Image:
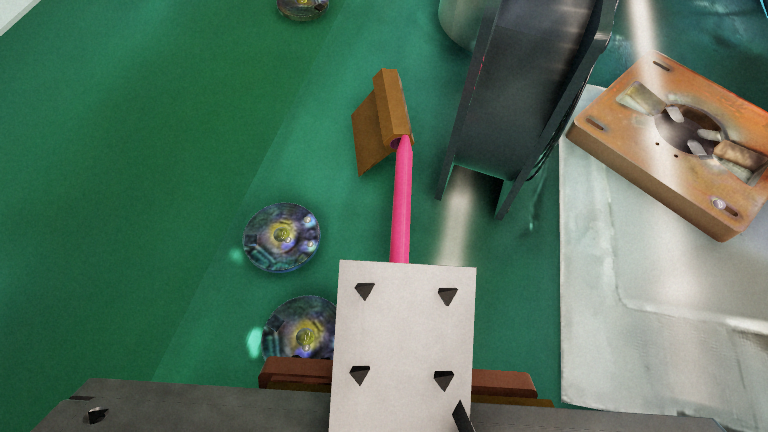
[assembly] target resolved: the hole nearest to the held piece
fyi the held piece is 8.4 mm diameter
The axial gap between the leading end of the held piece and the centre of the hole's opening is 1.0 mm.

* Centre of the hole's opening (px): (398, 143)
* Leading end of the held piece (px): (405, 137)
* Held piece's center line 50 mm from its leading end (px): (401, 215)
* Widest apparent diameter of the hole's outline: 17 px
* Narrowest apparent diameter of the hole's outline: 11 px
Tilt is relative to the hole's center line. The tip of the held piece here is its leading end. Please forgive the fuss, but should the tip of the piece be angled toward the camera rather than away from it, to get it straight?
Yes
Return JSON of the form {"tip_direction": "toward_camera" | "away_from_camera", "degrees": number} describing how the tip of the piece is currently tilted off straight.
{"tip_direction": "away_from_camera", "degrees": 7}
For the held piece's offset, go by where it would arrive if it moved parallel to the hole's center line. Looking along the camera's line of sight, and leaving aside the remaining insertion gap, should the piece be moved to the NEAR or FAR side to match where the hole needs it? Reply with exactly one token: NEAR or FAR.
FAR
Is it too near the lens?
Yes
